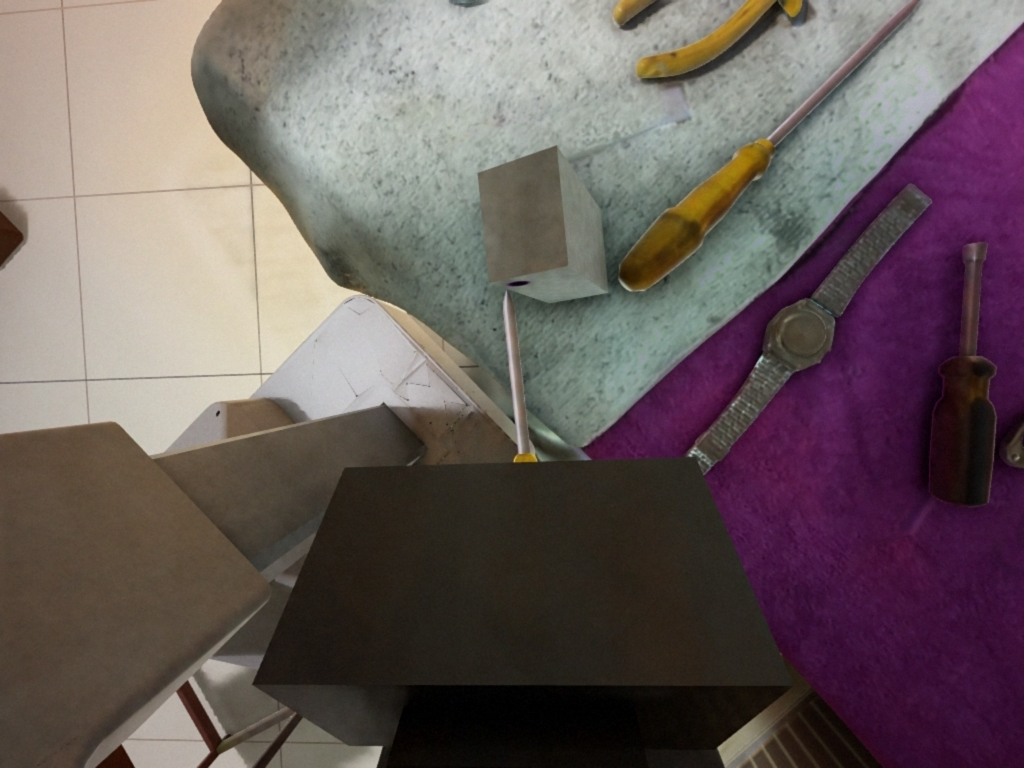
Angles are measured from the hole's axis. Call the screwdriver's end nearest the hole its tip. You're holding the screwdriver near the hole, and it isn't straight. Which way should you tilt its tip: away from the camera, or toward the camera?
toward

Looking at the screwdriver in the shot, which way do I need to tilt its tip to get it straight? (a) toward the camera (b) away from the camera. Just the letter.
a

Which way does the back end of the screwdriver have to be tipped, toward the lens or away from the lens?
Away from the lens

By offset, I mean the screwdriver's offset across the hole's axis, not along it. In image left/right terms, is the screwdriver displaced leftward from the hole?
Yes

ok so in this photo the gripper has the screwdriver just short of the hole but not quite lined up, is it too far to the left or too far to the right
too far to the left
